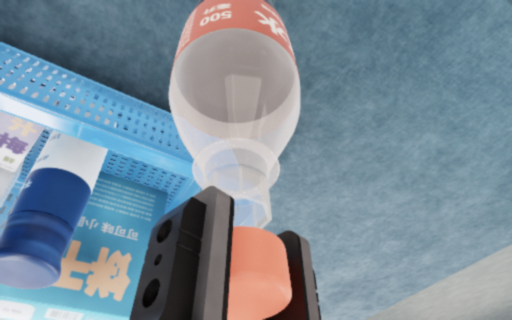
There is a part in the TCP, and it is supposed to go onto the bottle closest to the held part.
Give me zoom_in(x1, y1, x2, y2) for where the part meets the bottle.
zoom_in(140, 150, 310, 320)
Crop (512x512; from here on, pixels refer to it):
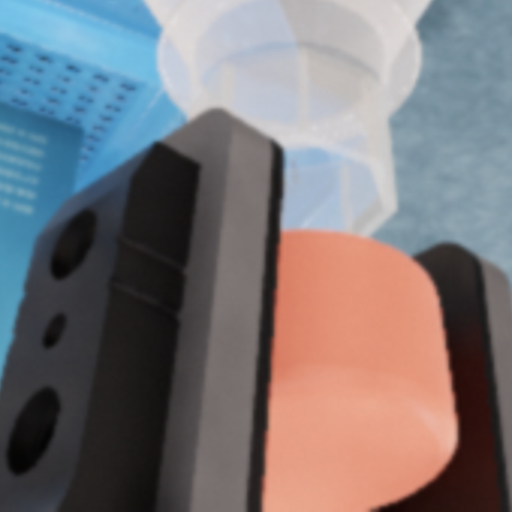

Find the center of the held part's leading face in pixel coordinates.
(296, 305)

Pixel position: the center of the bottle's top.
(290, 204)

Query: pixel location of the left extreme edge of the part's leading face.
(155, 312)

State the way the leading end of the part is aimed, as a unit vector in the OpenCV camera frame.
[-0.07, -0.69, 0.72]

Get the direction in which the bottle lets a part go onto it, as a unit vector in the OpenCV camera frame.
[-0.05, -0.70, 0.71]

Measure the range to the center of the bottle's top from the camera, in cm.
11.7 cm

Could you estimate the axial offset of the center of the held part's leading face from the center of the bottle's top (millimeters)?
11.7 mm

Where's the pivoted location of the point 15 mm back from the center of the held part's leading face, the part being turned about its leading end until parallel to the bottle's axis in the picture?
(299, 447)

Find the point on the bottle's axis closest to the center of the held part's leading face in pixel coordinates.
(291, 297)

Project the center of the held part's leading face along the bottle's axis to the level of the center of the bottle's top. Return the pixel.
(295, 212)

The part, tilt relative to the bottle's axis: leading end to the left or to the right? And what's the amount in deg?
left, 1°

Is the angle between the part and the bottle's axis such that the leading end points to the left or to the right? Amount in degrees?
left, 1°

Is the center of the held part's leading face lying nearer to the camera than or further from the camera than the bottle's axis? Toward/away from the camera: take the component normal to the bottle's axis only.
further
